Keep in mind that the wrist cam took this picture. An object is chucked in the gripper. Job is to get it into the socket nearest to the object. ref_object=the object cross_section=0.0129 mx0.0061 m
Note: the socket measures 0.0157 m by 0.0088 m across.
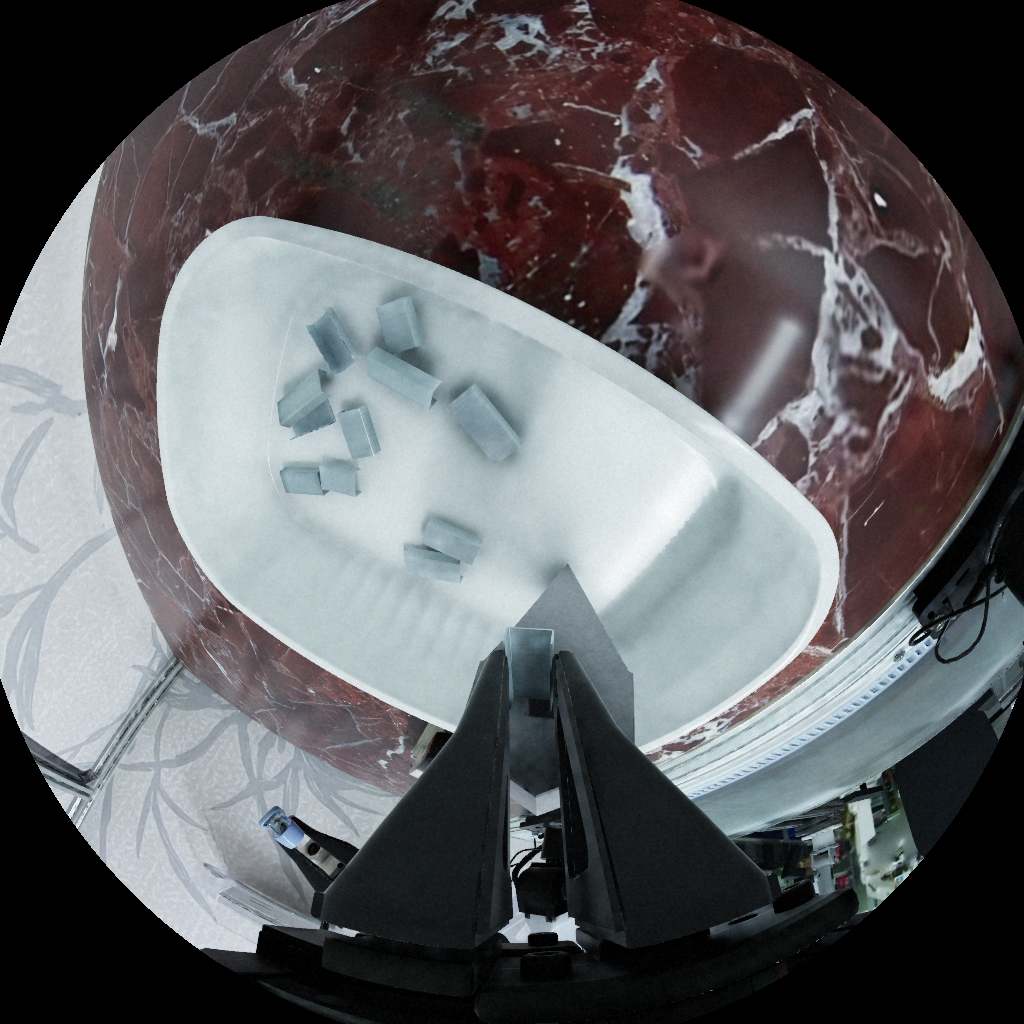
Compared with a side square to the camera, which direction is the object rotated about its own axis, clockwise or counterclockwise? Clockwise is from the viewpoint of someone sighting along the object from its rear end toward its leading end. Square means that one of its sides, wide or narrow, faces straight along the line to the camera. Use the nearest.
Clockwise
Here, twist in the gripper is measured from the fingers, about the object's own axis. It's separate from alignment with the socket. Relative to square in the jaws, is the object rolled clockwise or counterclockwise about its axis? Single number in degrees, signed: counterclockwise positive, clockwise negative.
-10
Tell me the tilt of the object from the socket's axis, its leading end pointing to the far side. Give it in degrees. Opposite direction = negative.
-10
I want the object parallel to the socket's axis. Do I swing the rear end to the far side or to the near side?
Near side
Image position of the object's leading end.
(531, 704)
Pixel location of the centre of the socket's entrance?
(550, 706)
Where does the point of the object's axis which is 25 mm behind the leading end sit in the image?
(529, 647)
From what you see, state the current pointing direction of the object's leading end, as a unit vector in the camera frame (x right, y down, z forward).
[0.05, 0.93, 0.36]
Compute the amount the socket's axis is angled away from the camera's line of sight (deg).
29°
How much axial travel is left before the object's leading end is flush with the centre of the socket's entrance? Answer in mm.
2 mm
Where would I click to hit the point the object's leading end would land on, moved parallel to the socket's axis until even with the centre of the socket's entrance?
(531, 707)
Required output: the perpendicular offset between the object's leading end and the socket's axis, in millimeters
6 mm
